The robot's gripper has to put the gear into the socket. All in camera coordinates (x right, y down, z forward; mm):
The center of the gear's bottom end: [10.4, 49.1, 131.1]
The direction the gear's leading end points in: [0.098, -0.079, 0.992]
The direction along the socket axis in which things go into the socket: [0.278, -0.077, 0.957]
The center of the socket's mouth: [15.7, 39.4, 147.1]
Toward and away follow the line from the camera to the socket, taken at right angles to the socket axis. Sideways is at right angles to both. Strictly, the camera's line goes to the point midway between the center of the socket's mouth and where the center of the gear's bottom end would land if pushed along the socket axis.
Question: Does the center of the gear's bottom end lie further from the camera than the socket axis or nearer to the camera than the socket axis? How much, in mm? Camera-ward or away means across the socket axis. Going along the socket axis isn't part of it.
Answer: 7.8 mm further

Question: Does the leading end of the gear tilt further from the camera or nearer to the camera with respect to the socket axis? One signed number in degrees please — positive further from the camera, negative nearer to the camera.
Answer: 4

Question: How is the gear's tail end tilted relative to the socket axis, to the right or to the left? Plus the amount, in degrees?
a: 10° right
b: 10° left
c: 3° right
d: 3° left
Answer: a
